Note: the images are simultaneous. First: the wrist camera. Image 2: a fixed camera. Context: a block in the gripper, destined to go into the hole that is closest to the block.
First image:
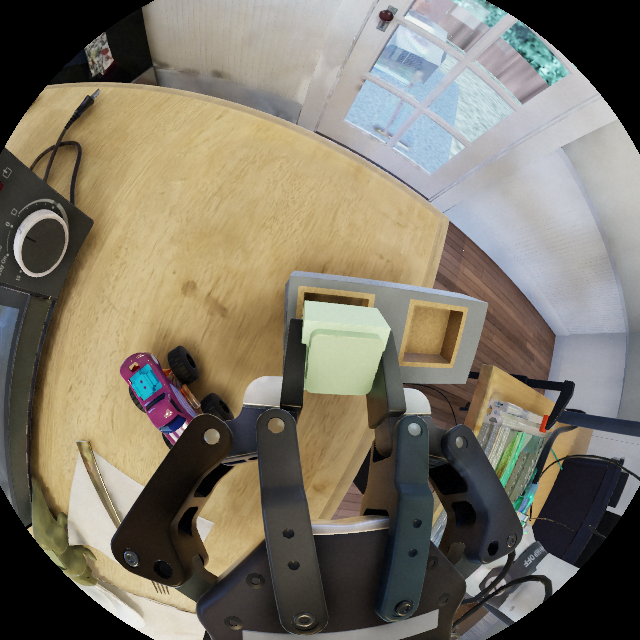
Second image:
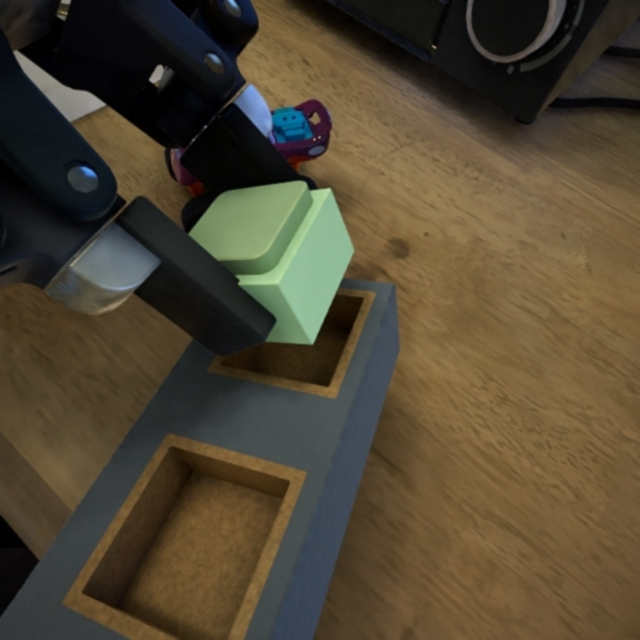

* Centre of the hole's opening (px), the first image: (333, 326)
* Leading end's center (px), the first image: (336, 336)
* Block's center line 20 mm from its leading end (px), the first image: (341, 362)
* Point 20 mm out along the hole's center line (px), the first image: (336, 340)
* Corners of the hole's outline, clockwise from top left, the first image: (303, 291), (369, 299), (359, 358), (298, 353)
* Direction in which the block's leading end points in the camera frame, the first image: [-0.06, -0.43, 0.90]
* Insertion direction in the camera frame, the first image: [-0.02, -0.27, 0.96]
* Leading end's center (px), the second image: (281, 293)
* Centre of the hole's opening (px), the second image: (294, 330)
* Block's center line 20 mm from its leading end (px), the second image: (246, 233)
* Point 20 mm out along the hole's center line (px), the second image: (277, 277)
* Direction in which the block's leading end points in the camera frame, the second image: [0.35, 0.65, 0.67]
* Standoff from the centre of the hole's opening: 15 mm
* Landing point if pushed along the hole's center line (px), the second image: (294, 331)
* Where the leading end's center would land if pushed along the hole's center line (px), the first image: (333, 326)
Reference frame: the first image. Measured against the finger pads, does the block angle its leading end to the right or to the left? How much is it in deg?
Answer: 0°
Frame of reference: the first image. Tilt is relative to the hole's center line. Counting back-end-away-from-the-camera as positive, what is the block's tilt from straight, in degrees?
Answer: 10 degrees
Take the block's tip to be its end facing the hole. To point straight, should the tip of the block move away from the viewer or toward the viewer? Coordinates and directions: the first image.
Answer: away
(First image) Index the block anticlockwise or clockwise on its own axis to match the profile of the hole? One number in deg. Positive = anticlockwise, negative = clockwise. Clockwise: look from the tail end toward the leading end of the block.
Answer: 1
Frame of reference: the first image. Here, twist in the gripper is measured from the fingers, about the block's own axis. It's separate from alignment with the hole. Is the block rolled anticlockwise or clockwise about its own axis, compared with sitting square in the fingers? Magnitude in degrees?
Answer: Anticlockwise, 1°
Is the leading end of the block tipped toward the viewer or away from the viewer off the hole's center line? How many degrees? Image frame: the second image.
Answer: Toward, 3°
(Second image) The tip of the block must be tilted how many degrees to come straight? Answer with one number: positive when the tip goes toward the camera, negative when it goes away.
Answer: -3°
